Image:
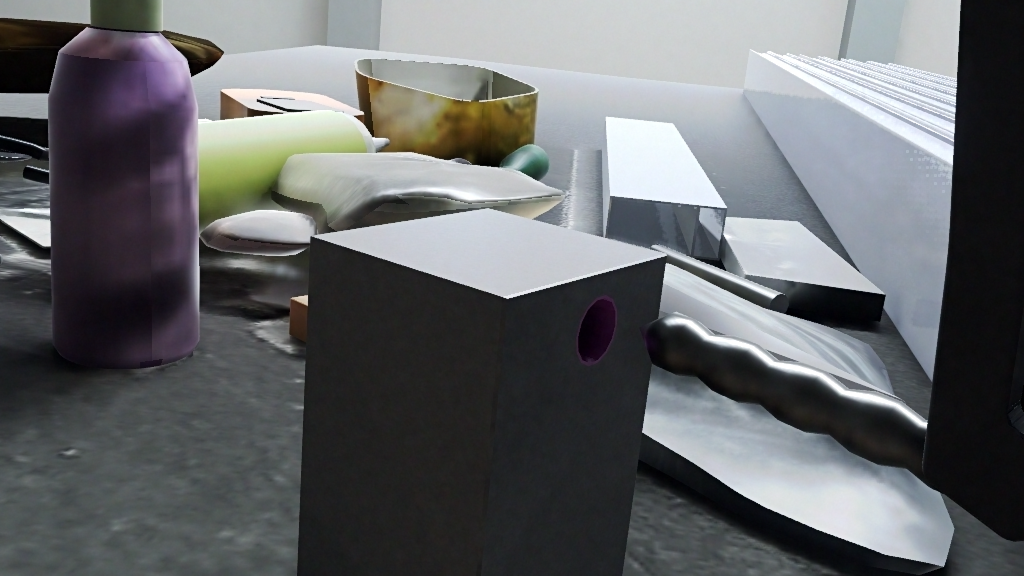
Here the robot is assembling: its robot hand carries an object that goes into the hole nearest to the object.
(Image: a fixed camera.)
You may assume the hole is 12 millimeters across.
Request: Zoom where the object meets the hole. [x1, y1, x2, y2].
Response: [500, 180, 840, 520]
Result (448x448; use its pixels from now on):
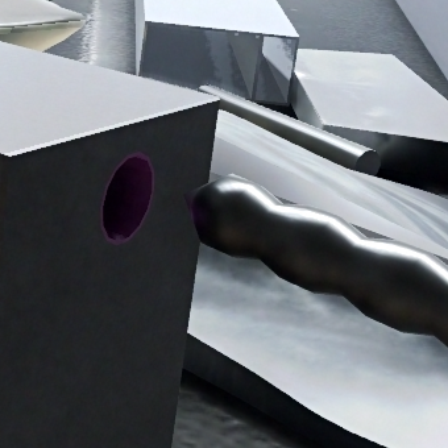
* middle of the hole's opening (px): (128, 198)
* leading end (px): (183, 194)
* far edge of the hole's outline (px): (148, 204)
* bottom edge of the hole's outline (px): (114, 240)
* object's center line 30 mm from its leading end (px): (385, 279)
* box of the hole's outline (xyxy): [102, 155, 152, 241]
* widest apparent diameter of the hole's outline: 88 px
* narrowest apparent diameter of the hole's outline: 43 px
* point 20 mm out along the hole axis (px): (259, 240)
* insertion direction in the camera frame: [-0.78, -0.24, 0.58]
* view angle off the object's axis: 59 degrees
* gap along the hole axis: 7 mm
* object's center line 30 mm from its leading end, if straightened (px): (397, 260)
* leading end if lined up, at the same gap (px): (172, 212)
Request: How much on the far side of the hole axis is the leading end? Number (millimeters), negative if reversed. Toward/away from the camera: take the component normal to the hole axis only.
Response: 1
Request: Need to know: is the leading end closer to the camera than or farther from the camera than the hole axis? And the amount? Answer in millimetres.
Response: farther, 1 mm
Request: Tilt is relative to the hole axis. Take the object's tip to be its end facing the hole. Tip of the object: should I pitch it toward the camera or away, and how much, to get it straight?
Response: Toward, 3°
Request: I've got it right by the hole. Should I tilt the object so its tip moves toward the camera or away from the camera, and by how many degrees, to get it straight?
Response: Tip toward the camera, 3°
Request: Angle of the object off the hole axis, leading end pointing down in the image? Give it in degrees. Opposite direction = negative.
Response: -5
